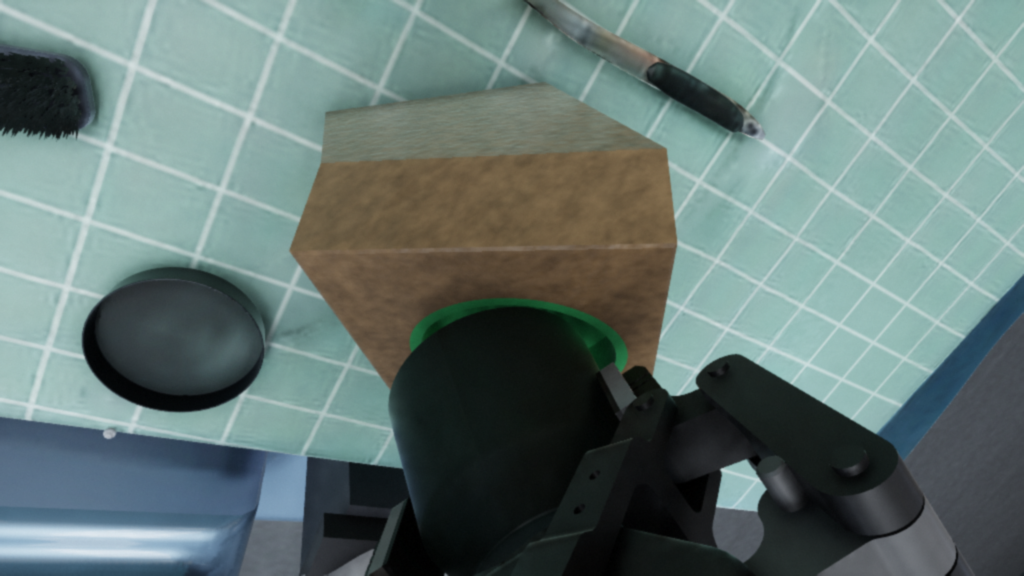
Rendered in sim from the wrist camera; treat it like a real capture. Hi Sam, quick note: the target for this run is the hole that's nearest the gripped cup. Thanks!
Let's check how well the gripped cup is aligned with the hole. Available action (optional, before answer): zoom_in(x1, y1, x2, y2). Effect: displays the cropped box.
zoom_in(260, 86, 750, 576)
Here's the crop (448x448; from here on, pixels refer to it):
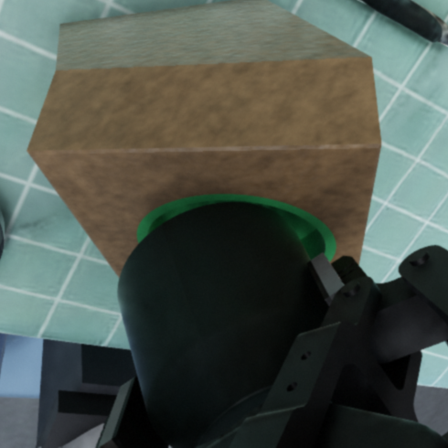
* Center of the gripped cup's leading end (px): [214, 280]
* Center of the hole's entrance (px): [235, 247]
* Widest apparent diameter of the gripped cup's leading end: 192 px
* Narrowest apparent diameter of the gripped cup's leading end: 134 px
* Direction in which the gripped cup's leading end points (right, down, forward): [-0.29, -0.54, 0.79]
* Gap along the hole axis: 20.2 mm
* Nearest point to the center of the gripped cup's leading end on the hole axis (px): [232, 291]
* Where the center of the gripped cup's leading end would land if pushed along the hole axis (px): [218, 235]
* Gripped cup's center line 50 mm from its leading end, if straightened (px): [201, 414]
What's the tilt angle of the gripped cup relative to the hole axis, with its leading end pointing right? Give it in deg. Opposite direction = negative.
-20
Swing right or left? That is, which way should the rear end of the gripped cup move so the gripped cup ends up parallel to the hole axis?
Left
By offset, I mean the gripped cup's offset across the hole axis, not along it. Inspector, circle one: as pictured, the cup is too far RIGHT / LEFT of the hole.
Left
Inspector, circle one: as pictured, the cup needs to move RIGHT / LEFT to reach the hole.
Right
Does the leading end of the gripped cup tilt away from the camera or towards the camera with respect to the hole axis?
Away
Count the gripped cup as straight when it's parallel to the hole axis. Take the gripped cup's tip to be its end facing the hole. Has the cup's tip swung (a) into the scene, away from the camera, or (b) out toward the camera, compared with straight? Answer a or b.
a
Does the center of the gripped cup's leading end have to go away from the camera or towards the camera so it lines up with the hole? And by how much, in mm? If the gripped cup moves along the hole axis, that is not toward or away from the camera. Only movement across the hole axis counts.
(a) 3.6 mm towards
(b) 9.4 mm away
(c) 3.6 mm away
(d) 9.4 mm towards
b
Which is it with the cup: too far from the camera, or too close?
Too close to the camera, 9.4 mm.
